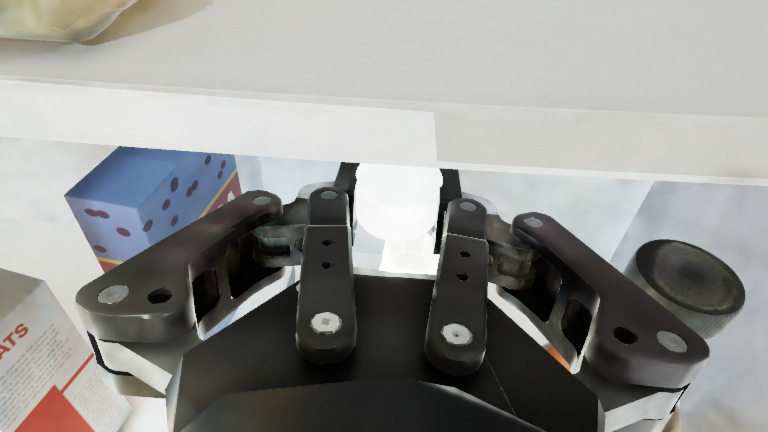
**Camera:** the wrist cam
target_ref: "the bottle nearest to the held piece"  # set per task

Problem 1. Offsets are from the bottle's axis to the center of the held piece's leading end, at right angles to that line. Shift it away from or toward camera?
Away
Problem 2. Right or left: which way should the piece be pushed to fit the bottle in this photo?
It should be pushed to the right.
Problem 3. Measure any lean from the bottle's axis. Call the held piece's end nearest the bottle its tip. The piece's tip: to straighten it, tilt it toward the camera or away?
Toward, by 7.2°.
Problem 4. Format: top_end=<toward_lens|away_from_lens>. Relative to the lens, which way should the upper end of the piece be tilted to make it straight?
top_end=away_from_lens
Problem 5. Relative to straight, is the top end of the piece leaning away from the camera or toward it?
It leans 7.2 degrees toward the camera.
